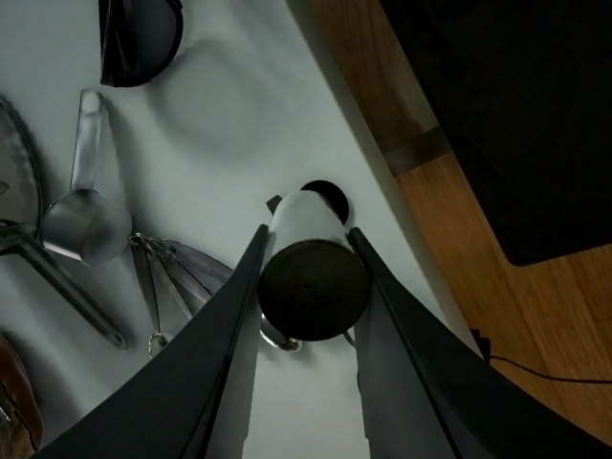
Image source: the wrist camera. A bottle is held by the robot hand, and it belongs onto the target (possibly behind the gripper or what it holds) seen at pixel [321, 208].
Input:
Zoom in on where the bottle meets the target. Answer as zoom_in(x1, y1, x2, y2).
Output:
zoom_in(70, 40, 440, 410)
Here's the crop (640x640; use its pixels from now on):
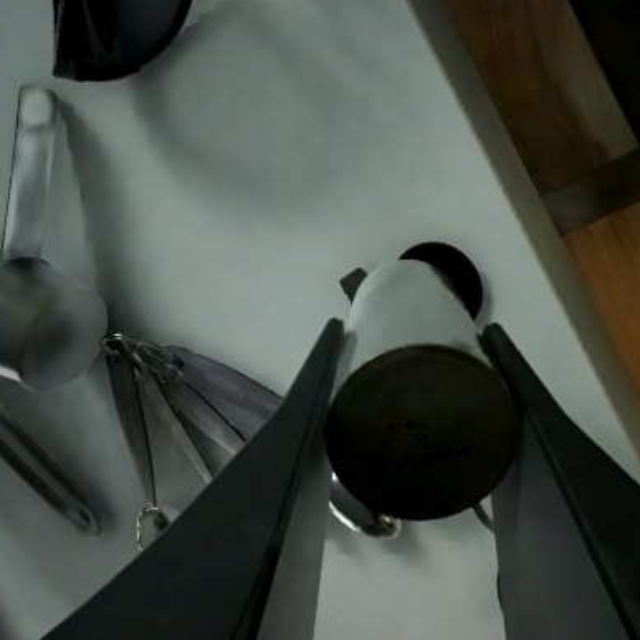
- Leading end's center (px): [407, 314]
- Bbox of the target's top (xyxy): [390, 242, 481, 338]
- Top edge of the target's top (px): [435, 242]
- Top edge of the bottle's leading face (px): [406, 259]
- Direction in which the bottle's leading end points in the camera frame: [-0.03, -0.28, 0.96]
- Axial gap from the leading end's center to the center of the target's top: 28 mm
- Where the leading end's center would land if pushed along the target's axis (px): [440, 290]
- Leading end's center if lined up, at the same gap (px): [400, 314]

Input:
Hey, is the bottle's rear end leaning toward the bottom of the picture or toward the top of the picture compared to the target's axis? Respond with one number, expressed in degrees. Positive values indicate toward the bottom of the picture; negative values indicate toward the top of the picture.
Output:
-2.9

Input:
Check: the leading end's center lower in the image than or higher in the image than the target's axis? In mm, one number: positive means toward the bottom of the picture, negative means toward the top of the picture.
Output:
0
